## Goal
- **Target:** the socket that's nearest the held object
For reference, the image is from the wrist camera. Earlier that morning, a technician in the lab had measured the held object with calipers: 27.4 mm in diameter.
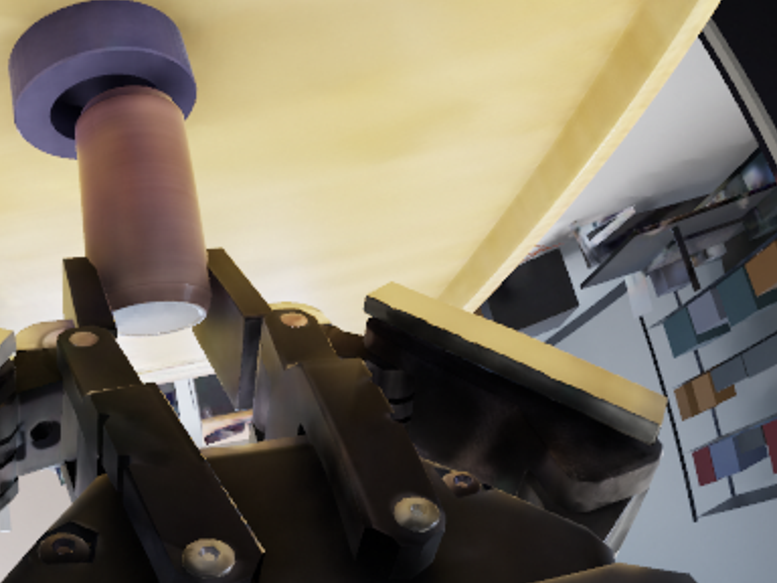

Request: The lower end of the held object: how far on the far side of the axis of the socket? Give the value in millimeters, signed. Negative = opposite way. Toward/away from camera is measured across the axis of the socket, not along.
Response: 2.2

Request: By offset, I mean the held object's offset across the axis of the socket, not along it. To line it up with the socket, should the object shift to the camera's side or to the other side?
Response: the camera's side

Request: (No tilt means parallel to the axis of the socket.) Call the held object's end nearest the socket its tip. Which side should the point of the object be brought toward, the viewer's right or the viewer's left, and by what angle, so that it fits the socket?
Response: The viewer's left, 4°
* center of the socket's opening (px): (106, 110)
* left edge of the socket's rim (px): (50, 122)
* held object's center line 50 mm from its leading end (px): (151, 302)
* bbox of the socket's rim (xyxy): [50, 73, 162, 142]

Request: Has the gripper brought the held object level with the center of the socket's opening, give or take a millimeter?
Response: yes
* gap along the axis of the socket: 1.0 mm
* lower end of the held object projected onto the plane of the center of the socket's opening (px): (127, 111)
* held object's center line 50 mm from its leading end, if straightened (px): (165, 300)
